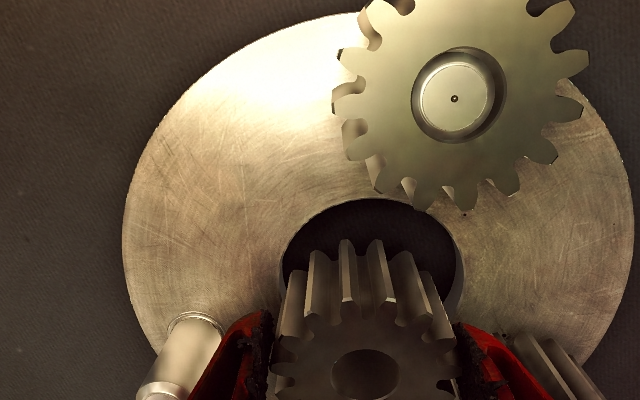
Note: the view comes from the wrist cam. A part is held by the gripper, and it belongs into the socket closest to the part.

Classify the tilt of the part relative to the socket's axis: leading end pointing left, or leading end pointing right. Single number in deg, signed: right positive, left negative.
0
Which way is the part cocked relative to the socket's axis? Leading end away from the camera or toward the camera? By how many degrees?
toward, 2 degrees
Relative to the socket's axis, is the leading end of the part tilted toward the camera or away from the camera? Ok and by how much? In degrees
toward, 2 degrees
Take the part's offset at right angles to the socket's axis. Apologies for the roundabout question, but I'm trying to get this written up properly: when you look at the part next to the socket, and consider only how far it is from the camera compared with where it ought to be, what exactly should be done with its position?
Move it closer to the camera
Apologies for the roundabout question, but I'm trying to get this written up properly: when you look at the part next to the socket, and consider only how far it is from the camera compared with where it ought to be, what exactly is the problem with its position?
It's too far from the camera
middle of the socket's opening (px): (370, 285)
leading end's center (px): (359, 304)
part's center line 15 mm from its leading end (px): (362, 343)
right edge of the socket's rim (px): (464, 275)
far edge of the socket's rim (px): (379, 358)
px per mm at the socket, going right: 3.6
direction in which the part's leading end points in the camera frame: [0.03, -0.39, 0.92]
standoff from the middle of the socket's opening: 1 mm
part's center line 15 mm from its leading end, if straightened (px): (362, 342)
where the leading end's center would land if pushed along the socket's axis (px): (358, 302)
